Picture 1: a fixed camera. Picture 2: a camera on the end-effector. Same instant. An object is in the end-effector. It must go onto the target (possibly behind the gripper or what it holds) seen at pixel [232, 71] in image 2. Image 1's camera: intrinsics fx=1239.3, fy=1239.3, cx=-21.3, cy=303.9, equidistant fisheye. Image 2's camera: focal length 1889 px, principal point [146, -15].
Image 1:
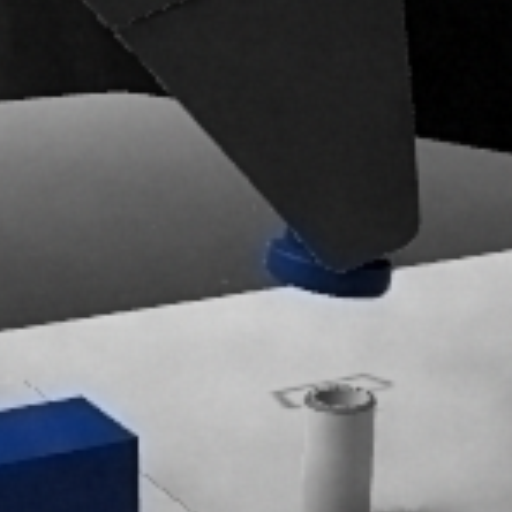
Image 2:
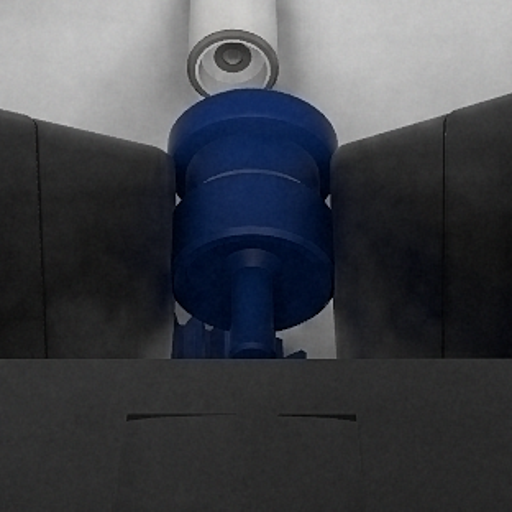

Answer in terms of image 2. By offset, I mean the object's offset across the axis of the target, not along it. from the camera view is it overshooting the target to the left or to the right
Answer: to the right
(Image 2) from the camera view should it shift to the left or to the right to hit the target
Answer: to the left
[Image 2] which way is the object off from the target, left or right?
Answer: right
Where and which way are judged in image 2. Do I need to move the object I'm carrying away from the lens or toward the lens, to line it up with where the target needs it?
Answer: I need to move it away from the lens.
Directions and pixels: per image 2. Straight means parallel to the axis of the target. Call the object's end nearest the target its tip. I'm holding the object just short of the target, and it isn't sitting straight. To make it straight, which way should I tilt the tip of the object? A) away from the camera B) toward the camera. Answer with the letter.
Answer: A
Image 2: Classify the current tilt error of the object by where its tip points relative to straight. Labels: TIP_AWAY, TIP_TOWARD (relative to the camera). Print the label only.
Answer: TIP_TOWARD
